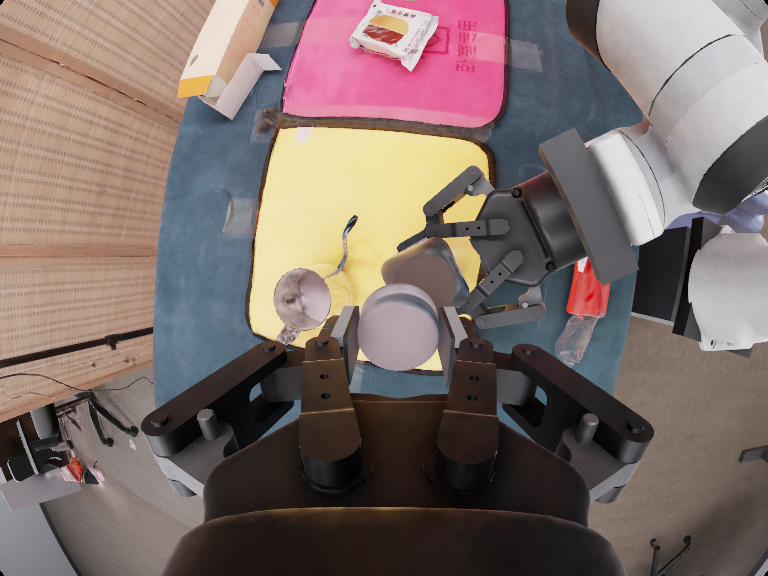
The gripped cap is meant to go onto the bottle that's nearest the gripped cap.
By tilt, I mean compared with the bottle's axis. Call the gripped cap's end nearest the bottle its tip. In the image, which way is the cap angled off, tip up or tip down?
Tip up
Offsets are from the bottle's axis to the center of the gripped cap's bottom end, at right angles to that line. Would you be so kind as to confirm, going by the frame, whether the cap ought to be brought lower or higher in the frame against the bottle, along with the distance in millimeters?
Higher, 16 mm
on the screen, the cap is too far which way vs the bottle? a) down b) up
a
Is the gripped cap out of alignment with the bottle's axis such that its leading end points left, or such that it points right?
left
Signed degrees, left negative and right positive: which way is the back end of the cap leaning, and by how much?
+5°
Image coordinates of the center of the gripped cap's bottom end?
(398, 318)
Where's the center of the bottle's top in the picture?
(425, 286)
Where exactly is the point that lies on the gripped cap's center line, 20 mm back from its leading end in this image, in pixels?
(398, 339)
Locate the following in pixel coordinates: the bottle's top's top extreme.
(425, 256)
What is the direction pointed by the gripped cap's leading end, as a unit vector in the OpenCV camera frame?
[0.05, -0.40, 0.91]
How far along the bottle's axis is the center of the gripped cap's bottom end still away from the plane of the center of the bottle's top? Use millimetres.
Can't tell exactly when looking along the axis: about 0 to 11 mm. A side view would help.
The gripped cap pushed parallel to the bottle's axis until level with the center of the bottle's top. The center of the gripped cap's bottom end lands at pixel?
(400, 316)
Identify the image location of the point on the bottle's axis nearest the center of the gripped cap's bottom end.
(424, 287)
